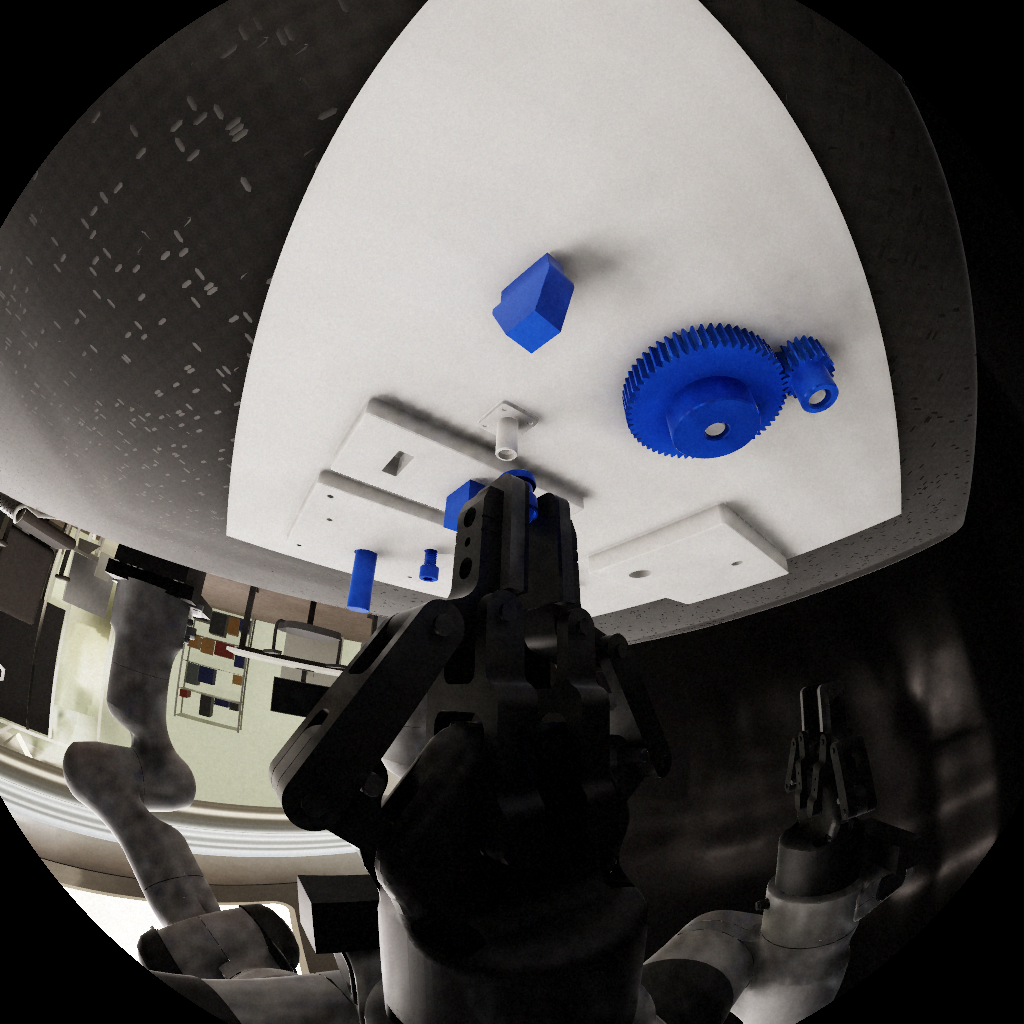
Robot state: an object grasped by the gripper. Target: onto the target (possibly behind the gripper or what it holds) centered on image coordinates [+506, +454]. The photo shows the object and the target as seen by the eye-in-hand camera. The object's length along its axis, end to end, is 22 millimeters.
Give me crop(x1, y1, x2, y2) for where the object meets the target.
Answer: crop(480, 410, 580, 510)
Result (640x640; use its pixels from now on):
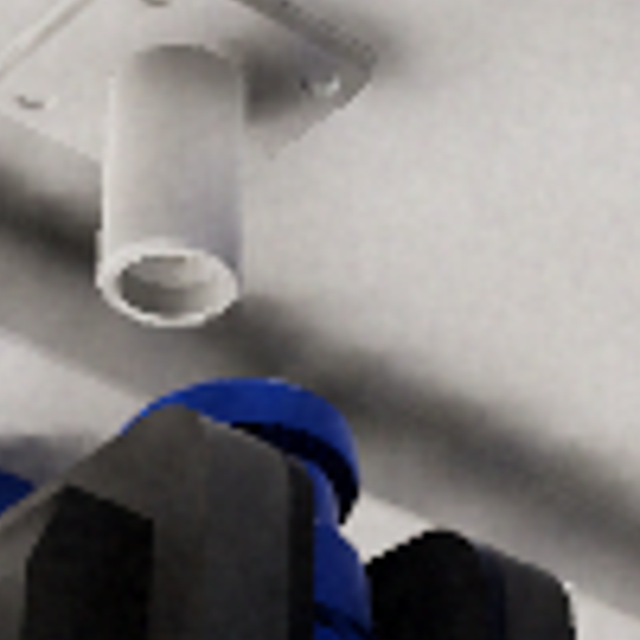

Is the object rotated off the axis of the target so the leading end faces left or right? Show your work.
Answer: Leading end at (231,454)
10 mm back along its center line: (247,602)
If it were straight, that would be at (227,615)
The difference has a component of 19.4 px right
At about 19.05 px/mm, that's 19.4 / 19.05 = 1.0 mm
Its back end leans asin(1.0 / 10) = 6° that way, so its leading end points left
=> left

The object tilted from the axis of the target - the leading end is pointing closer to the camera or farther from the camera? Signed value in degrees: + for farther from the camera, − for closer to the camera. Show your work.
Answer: If it were straight, the object would be seen about 58° from end-on
It's seen about 51° from end-on
Its back end leans 58 - 51 = 7° closer to the camera, so its leading end points farther from the camera
=> 7

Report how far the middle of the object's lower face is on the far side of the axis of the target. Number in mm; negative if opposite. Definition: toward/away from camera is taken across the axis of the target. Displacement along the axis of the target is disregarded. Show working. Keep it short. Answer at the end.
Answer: Leading end at (231,454), target at (170,286)
Gap along the axis ≈ 12.5 mm
Pushed straight on, it lands at (234,270)
Its miss has a component of 18.1 px closer to the camera
Scale that way ≈ 10.21 px/mm
Offset = 18.1 / 10.21 = 1.8 mm
=> -1.8

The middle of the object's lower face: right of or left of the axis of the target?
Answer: right

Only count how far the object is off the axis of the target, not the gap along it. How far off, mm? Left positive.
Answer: -3.7 mm

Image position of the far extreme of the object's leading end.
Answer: (229,531)

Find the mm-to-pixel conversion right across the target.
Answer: 17.3

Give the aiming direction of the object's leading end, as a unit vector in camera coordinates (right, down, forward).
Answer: [-0.08, -0.82, 0.57]
